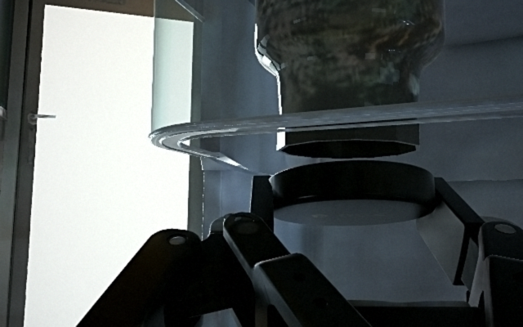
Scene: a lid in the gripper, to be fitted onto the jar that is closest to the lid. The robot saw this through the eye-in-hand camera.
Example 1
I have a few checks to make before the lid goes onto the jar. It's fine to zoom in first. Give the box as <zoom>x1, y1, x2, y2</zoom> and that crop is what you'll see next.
<zoom>210, 30, 450, 270</zoom>
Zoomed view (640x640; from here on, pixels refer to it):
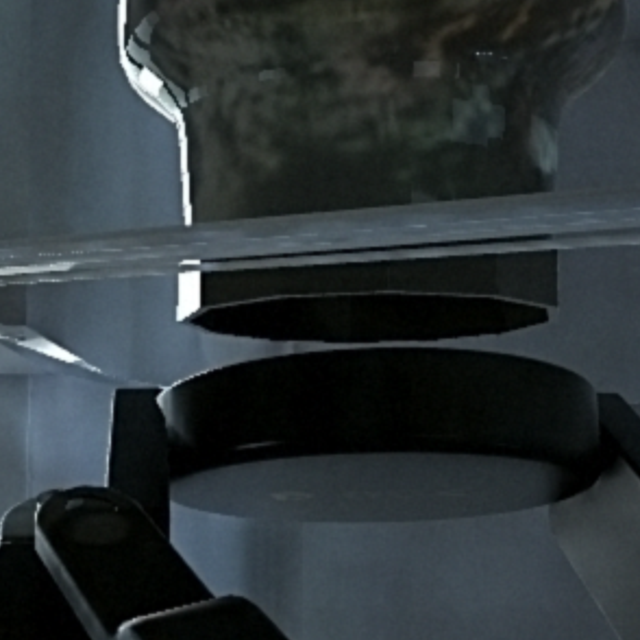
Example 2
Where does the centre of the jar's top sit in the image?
x=365, y=323
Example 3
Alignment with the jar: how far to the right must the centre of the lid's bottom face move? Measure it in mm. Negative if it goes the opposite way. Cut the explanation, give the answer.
-0.1
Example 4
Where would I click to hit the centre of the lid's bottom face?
x=366, y=406
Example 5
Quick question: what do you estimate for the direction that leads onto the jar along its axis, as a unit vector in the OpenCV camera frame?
[0.02, -0.99, 0.10]
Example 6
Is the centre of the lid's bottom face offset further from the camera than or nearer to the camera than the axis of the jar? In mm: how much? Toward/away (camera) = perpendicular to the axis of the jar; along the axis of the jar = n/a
Can't tell exactly from this view: probably between 9.0 mm nearer and 1.0 mm further. A closer look or another angle would help.
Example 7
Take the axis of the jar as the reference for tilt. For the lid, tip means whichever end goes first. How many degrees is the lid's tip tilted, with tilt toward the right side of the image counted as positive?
-2°
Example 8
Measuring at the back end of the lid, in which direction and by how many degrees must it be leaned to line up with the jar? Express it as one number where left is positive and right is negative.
+2°
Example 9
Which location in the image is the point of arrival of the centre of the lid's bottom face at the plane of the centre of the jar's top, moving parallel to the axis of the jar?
x=366, y=320
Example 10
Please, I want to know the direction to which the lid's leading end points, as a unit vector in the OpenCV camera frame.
[0.01, -0.96, 0.28]
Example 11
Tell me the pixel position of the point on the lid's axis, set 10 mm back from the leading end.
x=369, y=479
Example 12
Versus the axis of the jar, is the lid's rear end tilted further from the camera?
no
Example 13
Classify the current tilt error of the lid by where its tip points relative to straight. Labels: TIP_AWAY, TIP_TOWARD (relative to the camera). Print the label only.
TIP_AWAY
